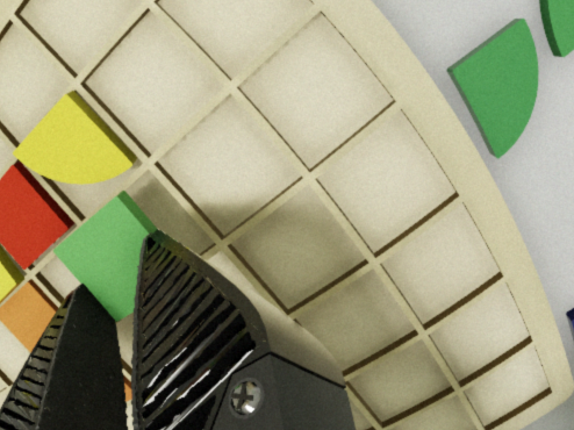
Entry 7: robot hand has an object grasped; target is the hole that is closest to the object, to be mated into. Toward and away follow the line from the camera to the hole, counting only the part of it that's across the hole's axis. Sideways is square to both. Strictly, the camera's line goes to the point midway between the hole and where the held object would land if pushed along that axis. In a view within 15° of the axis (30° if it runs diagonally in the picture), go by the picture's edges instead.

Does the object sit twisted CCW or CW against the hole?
It sits twisted 2° CW.
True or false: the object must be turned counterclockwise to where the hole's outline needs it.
True
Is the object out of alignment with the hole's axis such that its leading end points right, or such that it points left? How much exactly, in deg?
0 deg
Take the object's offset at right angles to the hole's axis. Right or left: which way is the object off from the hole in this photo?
It's off to the left.
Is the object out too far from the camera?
Yes
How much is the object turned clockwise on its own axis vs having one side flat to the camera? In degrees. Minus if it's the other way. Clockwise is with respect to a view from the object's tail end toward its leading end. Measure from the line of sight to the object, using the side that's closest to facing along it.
11
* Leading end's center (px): (122, 255)
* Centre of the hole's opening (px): (148, 235)
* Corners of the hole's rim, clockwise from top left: (85, 226), (148, 168), (217, 244), (148, 294)
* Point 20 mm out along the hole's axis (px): (122, 268)
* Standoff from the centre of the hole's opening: 12.3 mm
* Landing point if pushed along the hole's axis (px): (138, 236)
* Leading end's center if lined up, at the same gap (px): (133, 254)
